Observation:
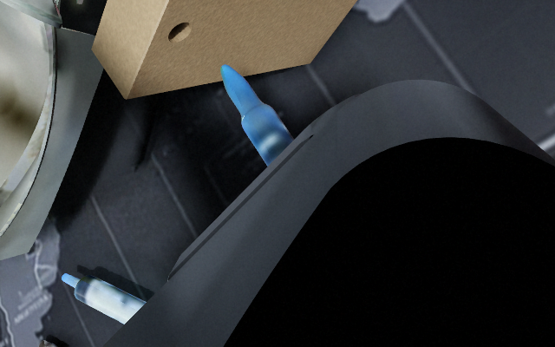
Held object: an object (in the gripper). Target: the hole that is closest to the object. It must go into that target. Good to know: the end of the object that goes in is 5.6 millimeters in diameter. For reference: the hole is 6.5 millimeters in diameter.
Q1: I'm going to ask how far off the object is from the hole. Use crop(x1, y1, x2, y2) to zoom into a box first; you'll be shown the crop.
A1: crop(130, 0, 310, 180)
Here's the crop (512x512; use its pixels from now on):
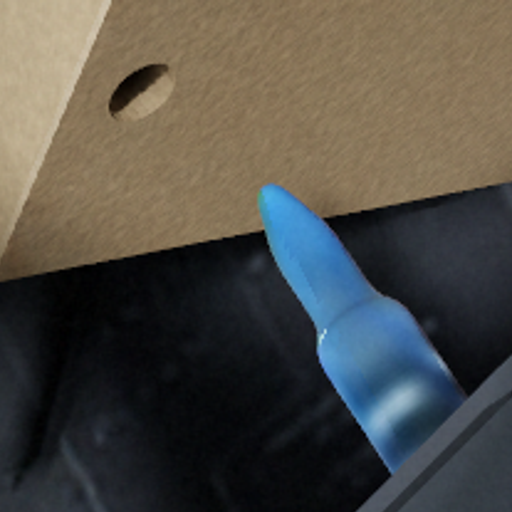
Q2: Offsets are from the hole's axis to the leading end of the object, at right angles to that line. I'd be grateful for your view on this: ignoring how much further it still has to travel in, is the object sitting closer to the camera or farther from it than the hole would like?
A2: farther
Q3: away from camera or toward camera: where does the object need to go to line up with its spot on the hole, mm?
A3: toward camera, 2.9 mm
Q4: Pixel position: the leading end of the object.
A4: [264, 189]
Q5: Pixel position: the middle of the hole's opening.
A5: [142, 92]
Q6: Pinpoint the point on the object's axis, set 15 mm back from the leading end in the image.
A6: [365, 327]
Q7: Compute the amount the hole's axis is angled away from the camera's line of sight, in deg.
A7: 58
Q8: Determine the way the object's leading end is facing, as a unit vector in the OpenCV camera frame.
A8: [-0.57, -0.79, 0.23]
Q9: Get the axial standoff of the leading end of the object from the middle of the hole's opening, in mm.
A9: 12.1
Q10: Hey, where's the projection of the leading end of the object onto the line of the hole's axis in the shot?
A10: [221, 200]
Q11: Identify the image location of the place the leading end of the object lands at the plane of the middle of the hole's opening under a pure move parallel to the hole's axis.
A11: [186, 84]
